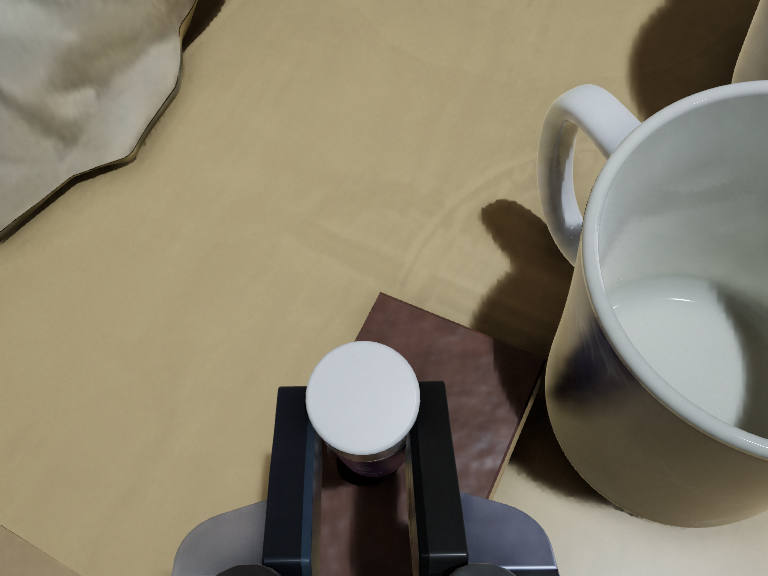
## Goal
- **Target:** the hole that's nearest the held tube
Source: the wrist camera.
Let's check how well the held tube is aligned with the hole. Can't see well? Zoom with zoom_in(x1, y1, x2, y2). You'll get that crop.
zoom_in(270, 270, 550, 550)
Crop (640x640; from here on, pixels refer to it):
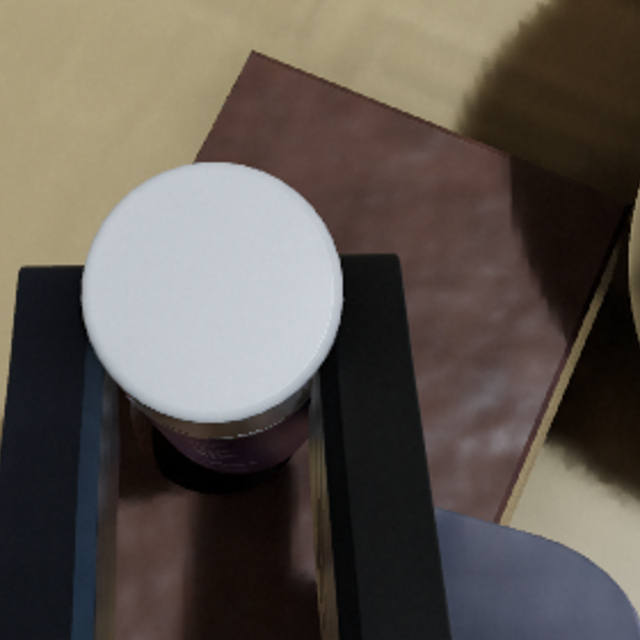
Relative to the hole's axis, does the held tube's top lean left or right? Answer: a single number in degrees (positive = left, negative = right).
-5
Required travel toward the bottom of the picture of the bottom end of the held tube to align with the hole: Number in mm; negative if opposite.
0.8
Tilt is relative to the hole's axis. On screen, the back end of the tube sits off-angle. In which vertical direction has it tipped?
Down
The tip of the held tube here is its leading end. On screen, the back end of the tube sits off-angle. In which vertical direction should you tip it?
Up
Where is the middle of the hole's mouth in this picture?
(220, 402)
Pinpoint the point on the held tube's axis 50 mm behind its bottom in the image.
(220, 320)
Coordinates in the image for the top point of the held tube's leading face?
(238, 295)
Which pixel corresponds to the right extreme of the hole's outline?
(310, 400)
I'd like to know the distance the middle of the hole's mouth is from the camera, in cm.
19.6 cm
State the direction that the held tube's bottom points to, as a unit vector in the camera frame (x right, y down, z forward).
[0.02, 0.29, 0.96]
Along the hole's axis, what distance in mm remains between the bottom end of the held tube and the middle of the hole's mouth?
Can't tell exactly when looking along the axis: probably 0 to 15 mm. A look from the side would help.
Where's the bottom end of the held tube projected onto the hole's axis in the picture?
(214, 391)
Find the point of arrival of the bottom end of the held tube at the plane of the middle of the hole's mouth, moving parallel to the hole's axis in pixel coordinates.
(243, 394)
